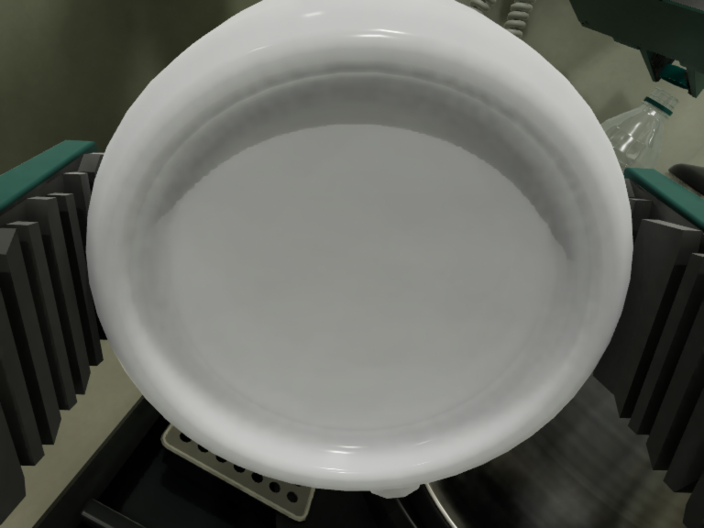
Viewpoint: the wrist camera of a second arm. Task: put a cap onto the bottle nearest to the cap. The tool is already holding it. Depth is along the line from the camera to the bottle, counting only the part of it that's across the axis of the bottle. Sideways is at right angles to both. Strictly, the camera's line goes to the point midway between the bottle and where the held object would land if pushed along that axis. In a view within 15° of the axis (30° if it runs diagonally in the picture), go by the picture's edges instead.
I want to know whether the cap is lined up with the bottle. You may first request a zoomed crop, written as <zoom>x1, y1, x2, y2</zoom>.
<zoom>604, 30, 704, 130</zoom>
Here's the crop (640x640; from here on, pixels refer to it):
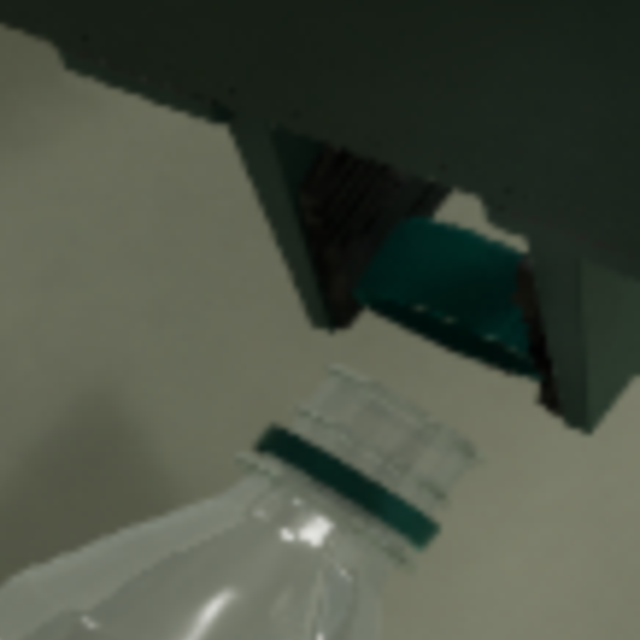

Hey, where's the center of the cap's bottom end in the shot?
(453, 336)

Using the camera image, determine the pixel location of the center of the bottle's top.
(408, 410)

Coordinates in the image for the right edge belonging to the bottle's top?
(491, 460)

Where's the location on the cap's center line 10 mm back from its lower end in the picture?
(493, 273)

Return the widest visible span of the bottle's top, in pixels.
189 px

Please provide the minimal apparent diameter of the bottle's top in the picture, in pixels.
15 px

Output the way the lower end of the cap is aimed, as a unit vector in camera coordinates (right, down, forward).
[-0.41, 0.84, 0.35]

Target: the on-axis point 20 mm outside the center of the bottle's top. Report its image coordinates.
(504, 292)

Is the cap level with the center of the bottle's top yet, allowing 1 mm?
no

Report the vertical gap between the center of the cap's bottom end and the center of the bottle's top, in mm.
11.1 mm

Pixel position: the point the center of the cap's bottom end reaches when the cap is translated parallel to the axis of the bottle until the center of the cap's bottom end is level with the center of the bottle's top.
(400, 402)

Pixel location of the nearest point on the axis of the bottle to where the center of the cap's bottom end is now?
(461, 344)

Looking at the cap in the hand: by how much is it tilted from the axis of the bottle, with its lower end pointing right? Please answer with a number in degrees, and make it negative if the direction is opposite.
7

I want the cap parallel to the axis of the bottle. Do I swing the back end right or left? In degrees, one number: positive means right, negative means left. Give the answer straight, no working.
7

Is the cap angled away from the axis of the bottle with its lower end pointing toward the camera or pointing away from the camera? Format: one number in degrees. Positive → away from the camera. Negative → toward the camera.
-2

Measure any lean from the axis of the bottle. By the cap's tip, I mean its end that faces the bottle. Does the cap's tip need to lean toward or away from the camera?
It needs to lean away from the camera.
